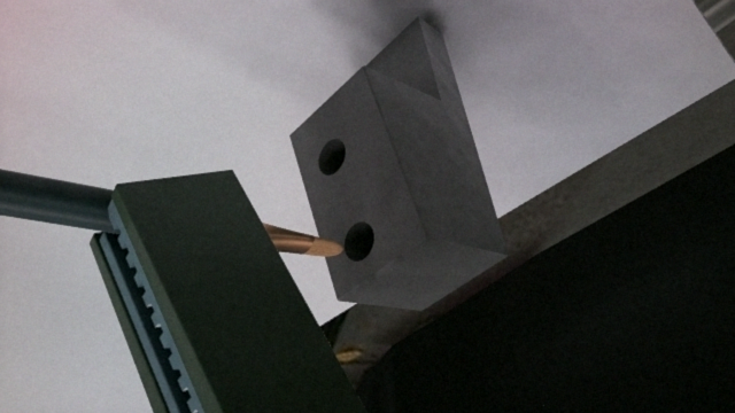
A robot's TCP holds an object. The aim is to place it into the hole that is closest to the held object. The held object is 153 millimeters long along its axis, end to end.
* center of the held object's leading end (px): [342, 251]
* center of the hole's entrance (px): [359, 241]
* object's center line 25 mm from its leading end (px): [235, 232]
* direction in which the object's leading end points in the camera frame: [0.85, 0.18, 0.50]
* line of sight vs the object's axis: 61°
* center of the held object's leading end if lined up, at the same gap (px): [343, 238]
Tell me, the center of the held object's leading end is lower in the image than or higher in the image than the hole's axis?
lower
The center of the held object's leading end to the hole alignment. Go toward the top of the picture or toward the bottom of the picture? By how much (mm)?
2.8 mm up
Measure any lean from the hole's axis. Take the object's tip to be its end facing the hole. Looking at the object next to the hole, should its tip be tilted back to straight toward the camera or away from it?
Its tip should be tilted back away from the camera.
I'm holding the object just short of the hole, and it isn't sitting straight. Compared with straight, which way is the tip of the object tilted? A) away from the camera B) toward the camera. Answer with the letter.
B
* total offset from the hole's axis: 2.8 mm
